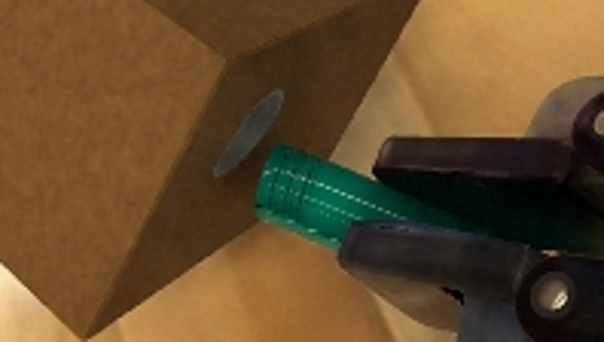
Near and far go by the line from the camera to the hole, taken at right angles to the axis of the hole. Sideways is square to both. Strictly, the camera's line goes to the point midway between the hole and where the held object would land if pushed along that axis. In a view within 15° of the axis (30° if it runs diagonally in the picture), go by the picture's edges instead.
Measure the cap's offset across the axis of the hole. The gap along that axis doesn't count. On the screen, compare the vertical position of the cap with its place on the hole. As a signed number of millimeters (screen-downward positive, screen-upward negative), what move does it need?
-4 mm
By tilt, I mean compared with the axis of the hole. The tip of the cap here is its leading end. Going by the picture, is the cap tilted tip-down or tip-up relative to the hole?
tip-down
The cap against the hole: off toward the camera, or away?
away
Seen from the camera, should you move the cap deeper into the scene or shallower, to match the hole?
Shallower
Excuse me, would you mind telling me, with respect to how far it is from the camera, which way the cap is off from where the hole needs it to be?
Too far from the camera
